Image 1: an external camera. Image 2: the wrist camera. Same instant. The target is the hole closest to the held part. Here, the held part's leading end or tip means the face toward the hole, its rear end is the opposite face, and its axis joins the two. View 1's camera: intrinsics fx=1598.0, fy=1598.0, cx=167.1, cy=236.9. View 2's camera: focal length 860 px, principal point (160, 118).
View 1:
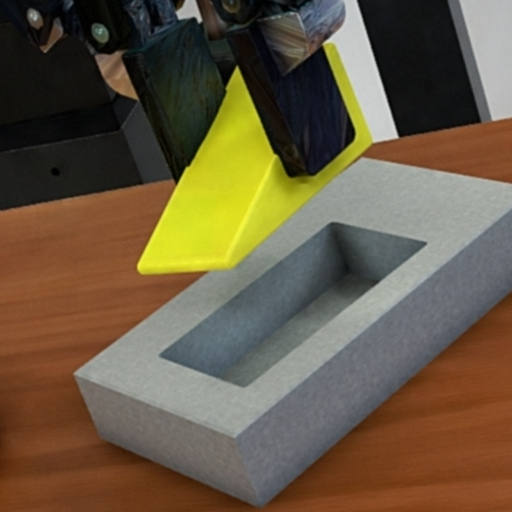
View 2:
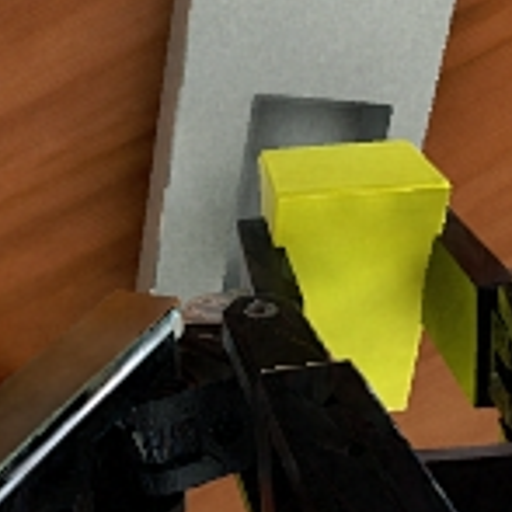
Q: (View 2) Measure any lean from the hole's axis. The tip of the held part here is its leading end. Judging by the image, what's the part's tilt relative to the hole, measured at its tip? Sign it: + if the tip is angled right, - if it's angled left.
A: 8°

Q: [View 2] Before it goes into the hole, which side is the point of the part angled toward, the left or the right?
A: It's angled toward the right.

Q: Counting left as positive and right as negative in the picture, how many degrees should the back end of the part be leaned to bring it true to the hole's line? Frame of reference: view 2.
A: -8°

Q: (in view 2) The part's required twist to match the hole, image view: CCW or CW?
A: CW

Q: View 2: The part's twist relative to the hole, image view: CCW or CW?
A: CCW

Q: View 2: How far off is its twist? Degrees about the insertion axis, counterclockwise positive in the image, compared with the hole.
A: +11

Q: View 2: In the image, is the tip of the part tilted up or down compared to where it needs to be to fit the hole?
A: down

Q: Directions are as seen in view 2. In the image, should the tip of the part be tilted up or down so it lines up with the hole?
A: up
